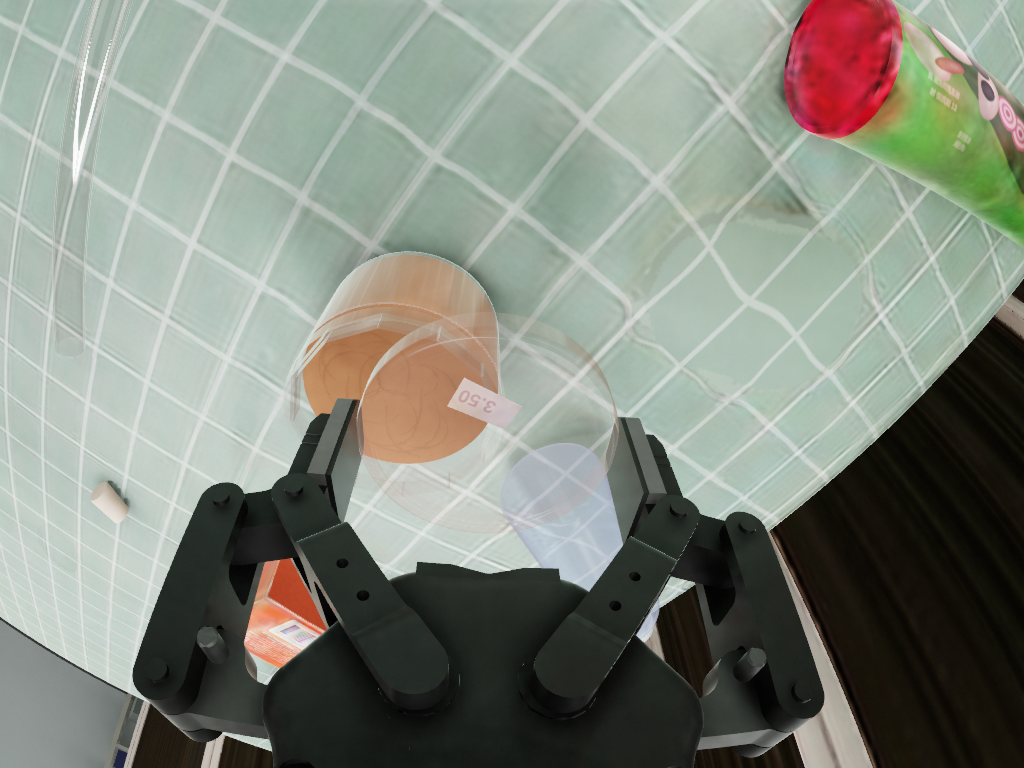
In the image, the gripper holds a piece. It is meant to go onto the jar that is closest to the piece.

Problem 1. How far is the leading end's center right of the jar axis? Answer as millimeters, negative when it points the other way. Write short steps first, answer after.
Leading end at (487, 428), jar at (390, 422)
Gap along the axis ≈ 8.9 mm
Pushed straight on, it lands at (487, 411)
Its miss has a component of 94.9 px right
Scale that way ≈ 2.92 px/mm
Offset = 94.9 / 2.92 = 32.5 mm
Final answer: +32.5

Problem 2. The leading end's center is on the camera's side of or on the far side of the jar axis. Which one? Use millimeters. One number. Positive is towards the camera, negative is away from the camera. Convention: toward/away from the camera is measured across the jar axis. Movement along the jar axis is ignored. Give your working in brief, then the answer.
Leading end at (487, 428), jar at (390, 422)
Gap along the axis ≈ 8.9 mm
Pushed straight on, it lands at (487, 411)
Its miss has a component of 22.0 px towards the camera
Scale that way ≈ 2.31 px/mm
Offset = 22.0 / 2.31 = 9.5 mm
Final answer: +9.5

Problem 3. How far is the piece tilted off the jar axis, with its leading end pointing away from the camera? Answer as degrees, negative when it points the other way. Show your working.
Leading end at (487, 428)
10 mm back along its center line: (487, 447)
If it were straight, that would be at (487, 448)
The difference has a component of 0.1 px towards the camera
At about 2.46 px/mm, that's 0.1 / 2.46 = 0.0 mm
Its tail end leans asin(0.0 / 10) = 0° that way
Final answer: 0

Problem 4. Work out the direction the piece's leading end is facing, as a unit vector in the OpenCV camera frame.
[-0.03, -0.55, 0.84]

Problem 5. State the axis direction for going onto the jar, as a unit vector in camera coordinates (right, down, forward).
[-0.04, -0.55, 0.83]

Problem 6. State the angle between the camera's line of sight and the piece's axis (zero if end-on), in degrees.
38°
